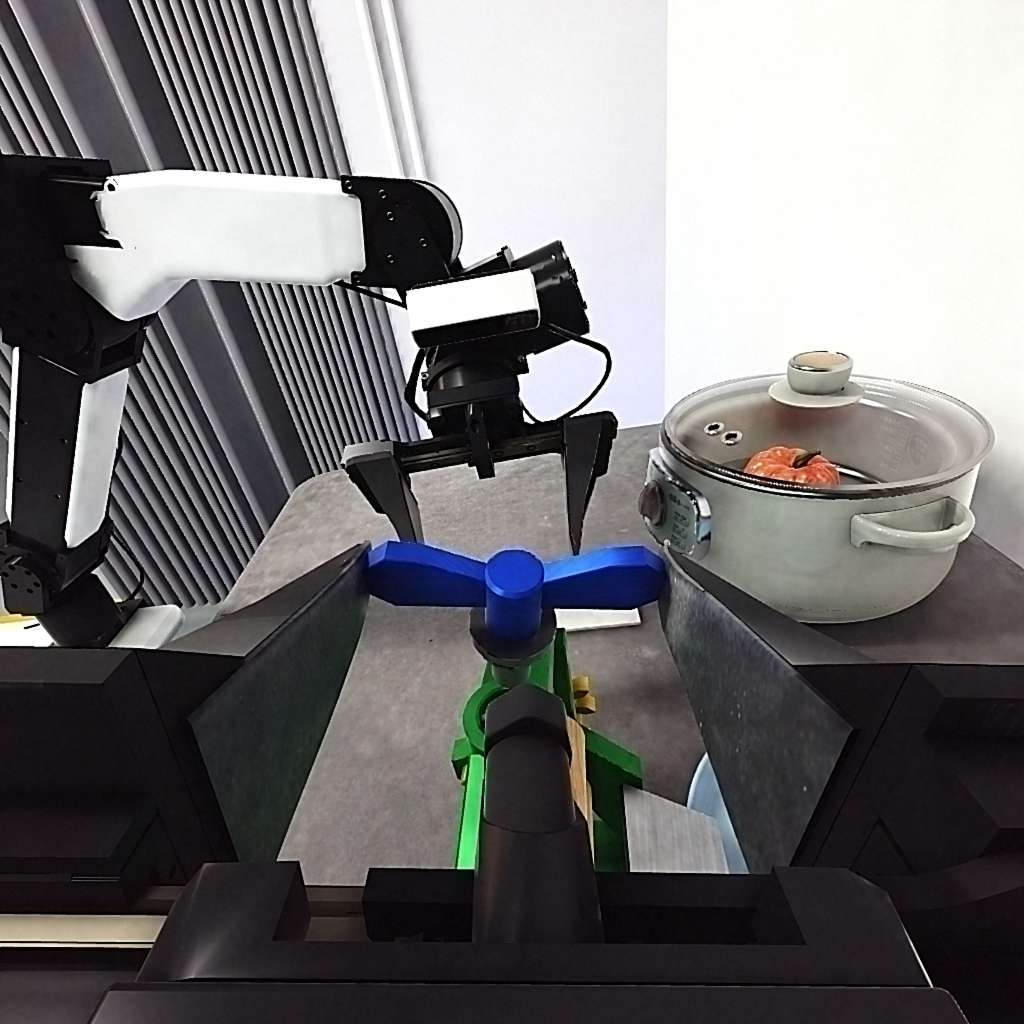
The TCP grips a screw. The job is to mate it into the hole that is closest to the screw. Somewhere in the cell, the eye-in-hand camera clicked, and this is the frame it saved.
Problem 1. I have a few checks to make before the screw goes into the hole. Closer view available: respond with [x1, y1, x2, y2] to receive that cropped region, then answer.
[370, 520, 620, 770]
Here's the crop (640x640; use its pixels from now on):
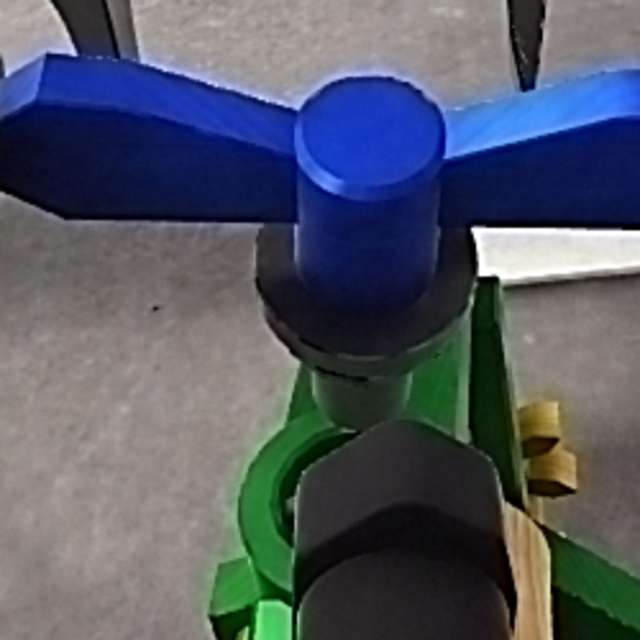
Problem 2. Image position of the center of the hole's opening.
[352, 490]
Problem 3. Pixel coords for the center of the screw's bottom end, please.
[361, 390]
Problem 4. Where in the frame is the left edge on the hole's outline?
[274, 510]
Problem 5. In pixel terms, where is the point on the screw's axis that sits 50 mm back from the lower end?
[370, 144]
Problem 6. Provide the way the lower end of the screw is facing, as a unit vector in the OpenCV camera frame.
[-0.02, 0.69, 0.72]
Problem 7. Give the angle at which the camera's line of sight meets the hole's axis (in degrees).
38 deg
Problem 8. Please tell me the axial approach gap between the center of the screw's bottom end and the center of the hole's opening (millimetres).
15.2 mm
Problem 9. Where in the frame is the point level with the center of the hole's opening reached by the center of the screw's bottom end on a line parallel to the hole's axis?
[378, 470]
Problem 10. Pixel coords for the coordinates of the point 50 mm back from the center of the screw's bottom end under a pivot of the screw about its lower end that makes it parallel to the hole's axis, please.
[290, 61]
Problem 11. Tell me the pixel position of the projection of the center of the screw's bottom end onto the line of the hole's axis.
[333, 410]
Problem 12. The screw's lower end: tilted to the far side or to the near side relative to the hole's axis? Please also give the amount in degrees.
Far side, 16 deg
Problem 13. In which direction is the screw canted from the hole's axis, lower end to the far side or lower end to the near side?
Far side
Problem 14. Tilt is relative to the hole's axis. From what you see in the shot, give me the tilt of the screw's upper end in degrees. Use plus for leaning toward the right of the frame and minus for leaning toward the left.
6°
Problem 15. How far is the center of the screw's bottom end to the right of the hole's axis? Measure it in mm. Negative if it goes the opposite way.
+3.8
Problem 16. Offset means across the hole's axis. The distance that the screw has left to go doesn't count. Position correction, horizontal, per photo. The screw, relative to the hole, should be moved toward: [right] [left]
Left
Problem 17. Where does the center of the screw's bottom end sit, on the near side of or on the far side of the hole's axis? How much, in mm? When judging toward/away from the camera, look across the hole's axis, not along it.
Far side, 2.0 mm
